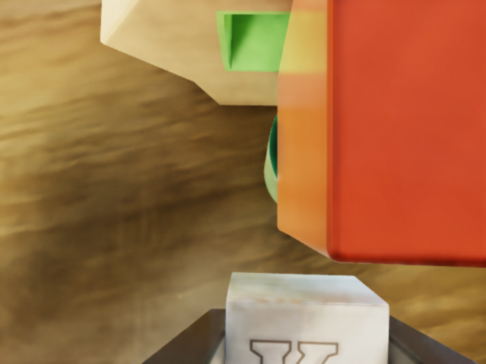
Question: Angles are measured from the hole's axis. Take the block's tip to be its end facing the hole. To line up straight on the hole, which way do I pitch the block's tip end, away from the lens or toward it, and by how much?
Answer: Away from the lens, 3°
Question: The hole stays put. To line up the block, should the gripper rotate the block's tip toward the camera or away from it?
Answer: Rotate the tip 3° away from the camera.
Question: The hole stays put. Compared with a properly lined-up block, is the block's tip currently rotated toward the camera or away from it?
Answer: The tip is rotated 3° toward the camera.
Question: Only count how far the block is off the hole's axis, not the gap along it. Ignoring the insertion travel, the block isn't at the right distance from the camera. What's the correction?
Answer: Bring it closer to the camera.
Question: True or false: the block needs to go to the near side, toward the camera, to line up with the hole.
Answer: True
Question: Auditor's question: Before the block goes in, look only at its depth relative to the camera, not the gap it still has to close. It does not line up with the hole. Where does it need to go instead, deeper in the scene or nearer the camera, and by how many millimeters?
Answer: Nearer the camera, 8.8 mm
